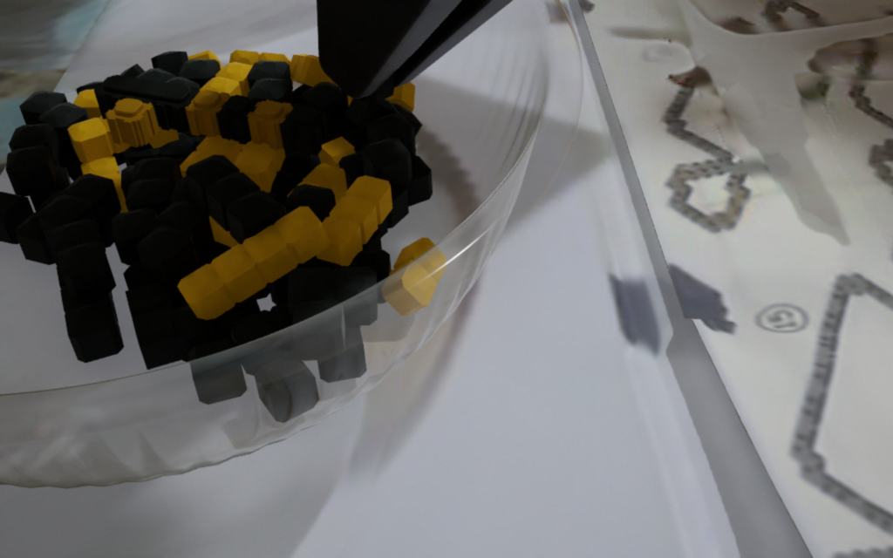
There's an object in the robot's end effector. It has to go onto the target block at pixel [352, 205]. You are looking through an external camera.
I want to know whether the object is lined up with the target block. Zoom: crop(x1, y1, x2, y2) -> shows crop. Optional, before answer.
crop(250, 0, 510, 260)
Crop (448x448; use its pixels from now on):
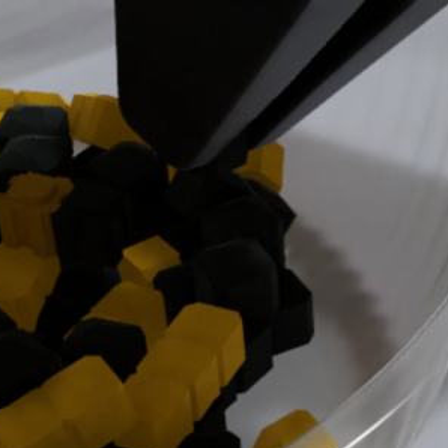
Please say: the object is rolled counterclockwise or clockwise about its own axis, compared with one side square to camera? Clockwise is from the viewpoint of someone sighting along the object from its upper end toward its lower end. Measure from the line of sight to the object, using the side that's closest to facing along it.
Clockwise
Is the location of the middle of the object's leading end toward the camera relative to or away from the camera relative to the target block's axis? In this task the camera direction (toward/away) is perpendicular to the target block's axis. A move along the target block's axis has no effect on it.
Away
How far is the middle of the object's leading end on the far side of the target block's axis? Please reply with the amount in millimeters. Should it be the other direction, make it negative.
9.7
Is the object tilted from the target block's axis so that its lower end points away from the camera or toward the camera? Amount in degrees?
10.1 degrees toward
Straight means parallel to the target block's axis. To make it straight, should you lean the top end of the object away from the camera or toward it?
toward
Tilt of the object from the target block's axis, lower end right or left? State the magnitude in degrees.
11.2 degrees left
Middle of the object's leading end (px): (200, 158)
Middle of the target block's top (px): (176, 353)
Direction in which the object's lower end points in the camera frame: [-0.14, 0.85, 0.51]
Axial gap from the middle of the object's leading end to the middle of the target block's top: 19.0 mm
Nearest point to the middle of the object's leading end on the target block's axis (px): (158, 212)
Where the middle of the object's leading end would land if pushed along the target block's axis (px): (214, 298)
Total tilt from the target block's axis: 15.1 degrees
